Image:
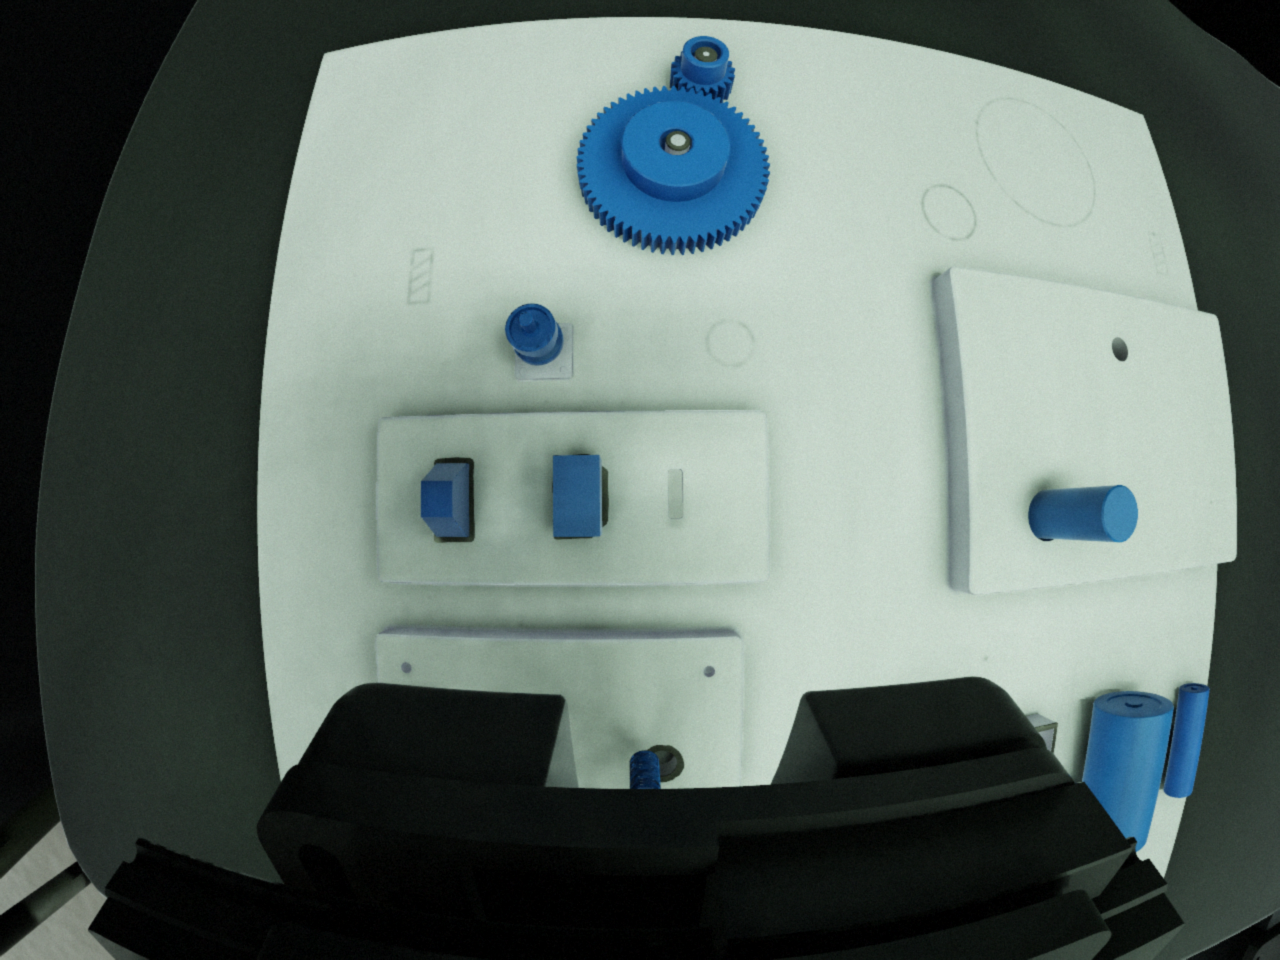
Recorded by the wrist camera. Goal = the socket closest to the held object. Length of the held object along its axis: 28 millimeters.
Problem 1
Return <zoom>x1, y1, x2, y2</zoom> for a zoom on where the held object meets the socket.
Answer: <zoom>590, 690, 720, 820</zoom>
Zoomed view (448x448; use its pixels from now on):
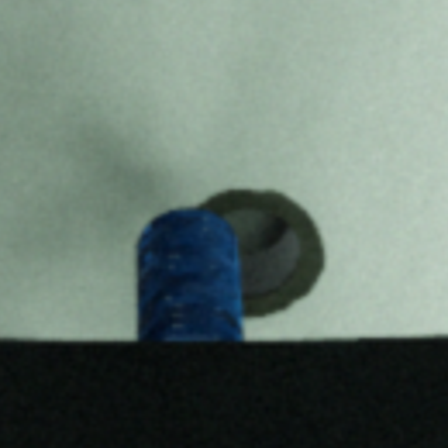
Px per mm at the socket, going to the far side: 10.2
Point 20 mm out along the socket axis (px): (261, 352)
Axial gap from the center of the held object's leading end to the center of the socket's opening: 9 mm
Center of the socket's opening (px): (249, 254)

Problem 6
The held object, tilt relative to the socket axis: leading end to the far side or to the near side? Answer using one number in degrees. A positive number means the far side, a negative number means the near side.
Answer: -13

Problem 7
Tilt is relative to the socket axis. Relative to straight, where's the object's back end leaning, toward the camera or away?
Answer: It's leaning away from the camera.
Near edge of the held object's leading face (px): (182, 202)
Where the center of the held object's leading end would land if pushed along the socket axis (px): (184, 204)
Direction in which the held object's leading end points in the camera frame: [0.00, -0.18, 0.98]

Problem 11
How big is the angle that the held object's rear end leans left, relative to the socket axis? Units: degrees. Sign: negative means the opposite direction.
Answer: +2

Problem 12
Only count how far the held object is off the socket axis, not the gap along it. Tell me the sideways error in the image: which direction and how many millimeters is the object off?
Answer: Left, 5 mm
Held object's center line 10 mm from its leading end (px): (188, 316)

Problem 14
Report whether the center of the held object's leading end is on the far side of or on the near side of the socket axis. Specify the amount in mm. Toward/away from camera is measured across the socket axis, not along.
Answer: 5 mm to the near side
